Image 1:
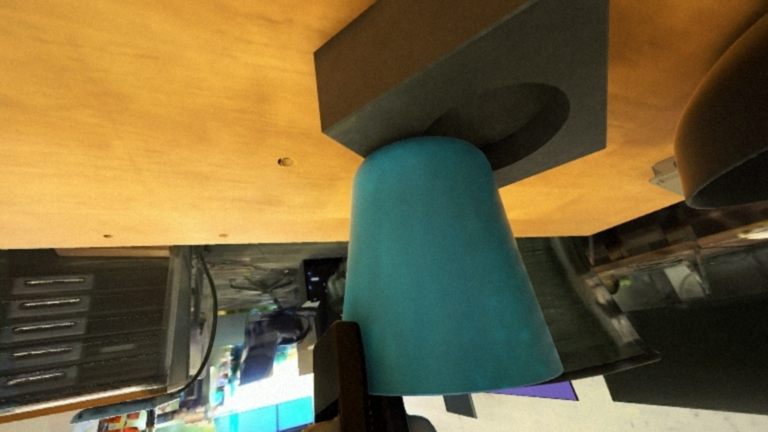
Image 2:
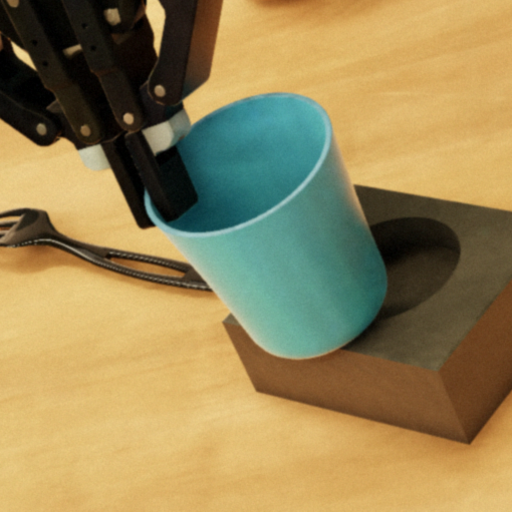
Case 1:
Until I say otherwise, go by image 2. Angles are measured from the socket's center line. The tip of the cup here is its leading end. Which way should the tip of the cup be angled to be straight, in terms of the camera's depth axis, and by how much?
Toward the camera, 3°
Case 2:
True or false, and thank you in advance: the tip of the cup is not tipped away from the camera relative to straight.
False
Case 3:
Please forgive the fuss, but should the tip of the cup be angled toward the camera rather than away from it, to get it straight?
Yes
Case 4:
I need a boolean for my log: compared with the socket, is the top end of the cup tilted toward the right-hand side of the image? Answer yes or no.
no
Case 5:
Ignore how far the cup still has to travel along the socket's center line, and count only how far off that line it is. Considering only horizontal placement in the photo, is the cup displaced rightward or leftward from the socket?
It's displaced leftward.
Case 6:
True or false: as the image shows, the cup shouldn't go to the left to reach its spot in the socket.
True
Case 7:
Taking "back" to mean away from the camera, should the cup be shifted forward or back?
back
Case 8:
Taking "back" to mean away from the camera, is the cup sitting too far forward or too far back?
too far forward
